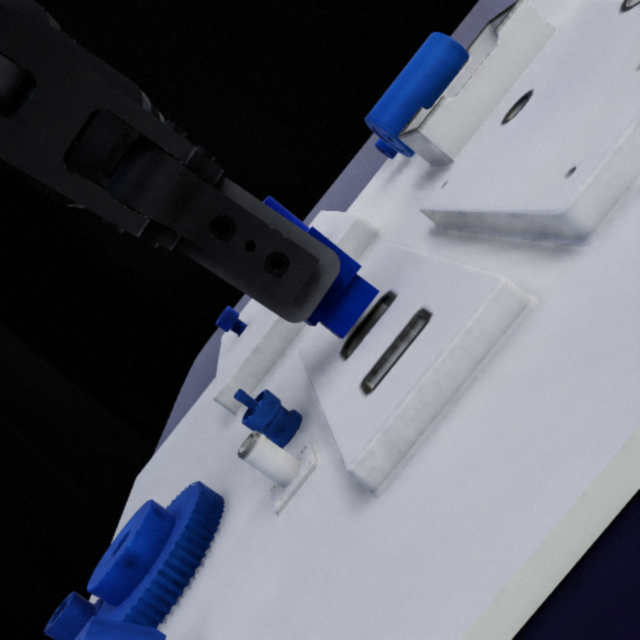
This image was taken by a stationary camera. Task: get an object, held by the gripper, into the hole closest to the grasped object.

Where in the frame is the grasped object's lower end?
x=358, y=315

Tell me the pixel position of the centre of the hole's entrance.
x=367, y=324

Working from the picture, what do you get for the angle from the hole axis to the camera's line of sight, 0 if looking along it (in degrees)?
76

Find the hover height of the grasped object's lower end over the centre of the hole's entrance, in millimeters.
4

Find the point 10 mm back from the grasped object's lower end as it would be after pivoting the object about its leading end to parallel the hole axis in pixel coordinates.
x=331, y=293

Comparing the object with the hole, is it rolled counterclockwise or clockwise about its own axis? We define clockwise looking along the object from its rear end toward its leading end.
Counterclockwise

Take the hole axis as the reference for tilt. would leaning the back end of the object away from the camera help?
no

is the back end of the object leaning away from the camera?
yes

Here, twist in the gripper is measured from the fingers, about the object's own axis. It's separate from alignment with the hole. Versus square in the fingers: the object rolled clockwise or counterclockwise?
Counterclockwise

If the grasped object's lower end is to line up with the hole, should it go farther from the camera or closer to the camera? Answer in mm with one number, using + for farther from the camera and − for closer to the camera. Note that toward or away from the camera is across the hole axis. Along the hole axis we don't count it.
1

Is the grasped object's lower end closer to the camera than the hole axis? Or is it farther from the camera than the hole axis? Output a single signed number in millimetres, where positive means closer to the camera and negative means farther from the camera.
1

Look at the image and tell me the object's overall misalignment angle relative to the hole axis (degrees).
4
